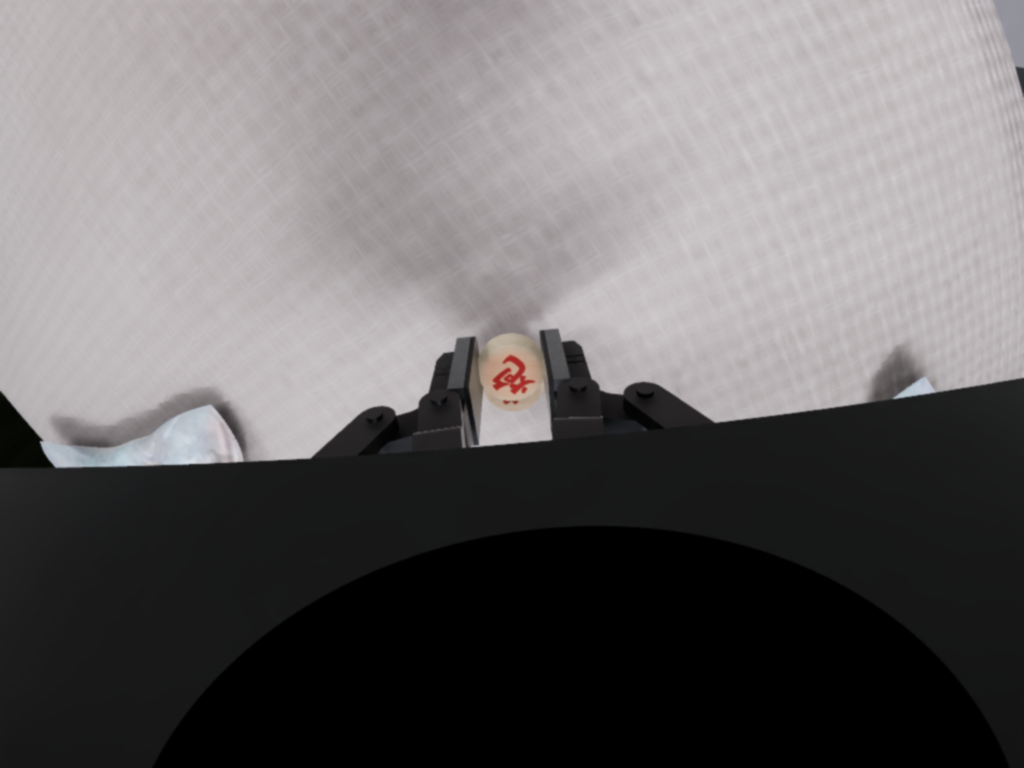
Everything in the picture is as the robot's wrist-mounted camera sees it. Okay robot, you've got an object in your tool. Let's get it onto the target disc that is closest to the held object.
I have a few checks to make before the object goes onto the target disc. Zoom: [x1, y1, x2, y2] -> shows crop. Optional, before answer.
[380, 230, 580, 430]
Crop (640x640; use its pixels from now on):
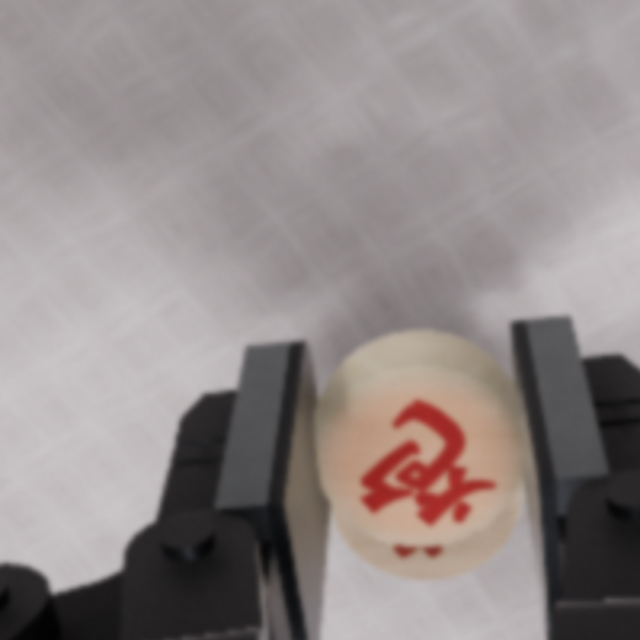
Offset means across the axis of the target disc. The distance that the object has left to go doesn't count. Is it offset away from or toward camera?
Toward
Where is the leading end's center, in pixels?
(419, 416)
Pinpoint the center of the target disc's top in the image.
(424, 506)
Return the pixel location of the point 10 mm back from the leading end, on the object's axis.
(420, 460)
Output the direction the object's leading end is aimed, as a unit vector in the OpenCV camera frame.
[-0.02, -0.53, 0.85]
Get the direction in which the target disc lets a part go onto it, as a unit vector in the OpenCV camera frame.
[0.05, -0.52, 0.85]
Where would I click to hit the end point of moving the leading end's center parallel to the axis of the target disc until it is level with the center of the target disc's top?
(420, 402)
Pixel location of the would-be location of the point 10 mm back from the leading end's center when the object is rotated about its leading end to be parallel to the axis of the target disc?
(415, 459)
